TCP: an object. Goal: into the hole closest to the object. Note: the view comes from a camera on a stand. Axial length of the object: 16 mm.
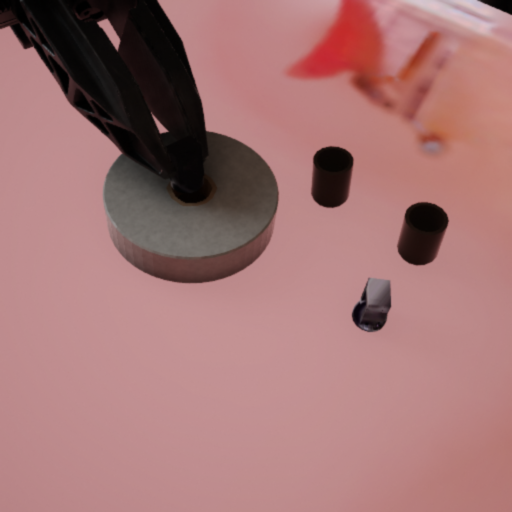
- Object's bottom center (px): (187, 183)
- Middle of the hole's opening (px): (191, 188)
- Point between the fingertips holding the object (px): (188, 170)
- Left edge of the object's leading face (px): (170, 184)
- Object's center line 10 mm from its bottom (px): (184, 160)
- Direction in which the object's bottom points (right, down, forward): [0.02, 0.68, 0.73]
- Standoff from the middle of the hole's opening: 3.3 mm
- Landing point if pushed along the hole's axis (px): (187, 189)
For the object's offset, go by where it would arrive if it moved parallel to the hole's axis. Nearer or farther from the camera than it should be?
nearer
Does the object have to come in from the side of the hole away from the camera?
No
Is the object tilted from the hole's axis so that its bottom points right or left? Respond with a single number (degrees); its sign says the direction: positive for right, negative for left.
5
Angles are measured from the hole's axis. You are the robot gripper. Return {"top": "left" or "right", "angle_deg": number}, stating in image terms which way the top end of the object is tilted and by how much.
{"top": "left", "angle_deg": 5}
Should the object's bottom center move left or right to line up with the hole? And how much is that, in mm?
1.5 mm right
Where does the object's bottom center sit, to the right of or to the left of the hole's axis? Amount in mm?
1.5 mm left
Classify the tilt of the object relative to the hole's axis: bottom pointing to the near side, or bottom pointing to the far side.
Near side
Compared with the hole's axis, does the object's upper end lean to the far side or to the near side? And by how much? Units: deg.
6° to the far side
